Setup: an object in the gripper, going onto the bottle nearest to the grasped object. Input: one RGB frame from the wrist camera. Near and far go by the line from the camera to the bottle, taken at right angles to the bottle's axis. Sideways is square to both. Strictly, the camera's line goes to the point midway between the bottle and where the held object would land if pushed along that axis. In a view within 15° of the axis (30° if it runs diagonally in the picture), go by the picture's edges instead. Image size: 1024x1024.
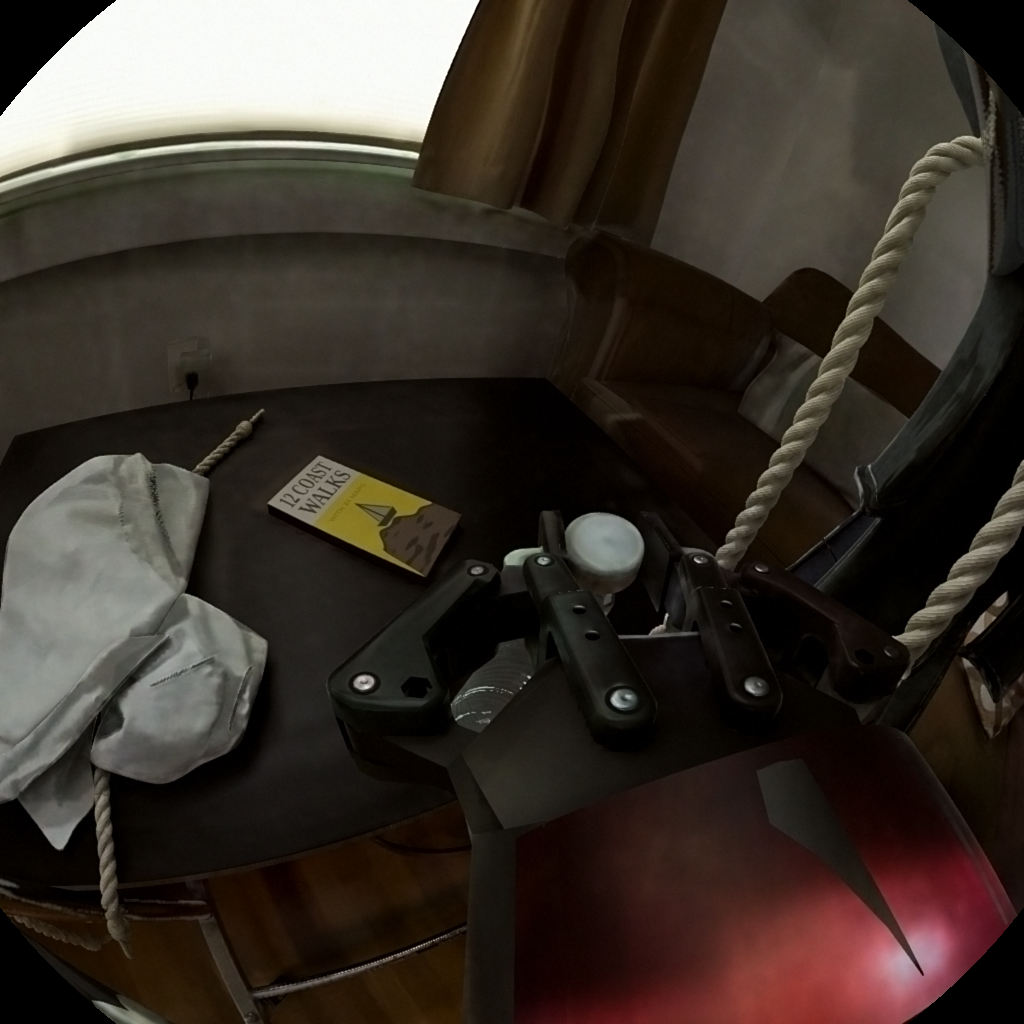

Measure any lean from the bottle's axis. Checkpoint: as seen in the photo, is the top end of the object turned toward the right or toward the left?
left

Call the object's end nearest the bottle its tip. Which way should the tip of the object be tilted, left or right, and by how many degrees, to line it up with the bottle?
Left, 11 degrees

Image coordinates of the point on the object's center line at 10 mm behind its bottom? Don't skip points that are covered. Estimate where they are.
[603, 544]

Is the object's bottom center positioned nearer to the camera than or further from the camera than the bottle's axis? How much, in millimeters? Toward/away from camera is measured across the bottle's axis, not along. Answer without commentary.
4.9 mm further

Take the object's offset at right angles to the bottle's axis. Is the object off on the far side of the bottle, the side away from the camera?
Yes

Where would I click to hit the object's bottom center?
[599, 561]

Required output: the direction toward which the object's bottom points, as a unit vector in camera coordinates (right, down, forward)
[0.01, 0.69, 0.73]

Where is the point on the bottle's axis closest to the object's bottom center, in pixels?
[597, 570]

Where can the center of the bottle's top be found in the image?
[587, 585]

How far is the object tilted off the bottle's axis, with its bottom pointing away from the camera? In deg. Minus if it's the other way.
12

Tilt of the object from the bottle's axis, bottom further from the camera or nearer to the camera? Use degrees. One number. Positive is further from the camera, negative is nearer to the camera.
12

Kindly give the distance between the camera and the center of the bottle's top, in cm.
16.9 cm

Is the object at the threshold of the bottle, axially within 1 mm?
No

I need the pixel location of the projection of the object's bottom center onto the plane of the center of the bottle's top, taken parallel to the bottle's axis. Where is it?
[590, 576]
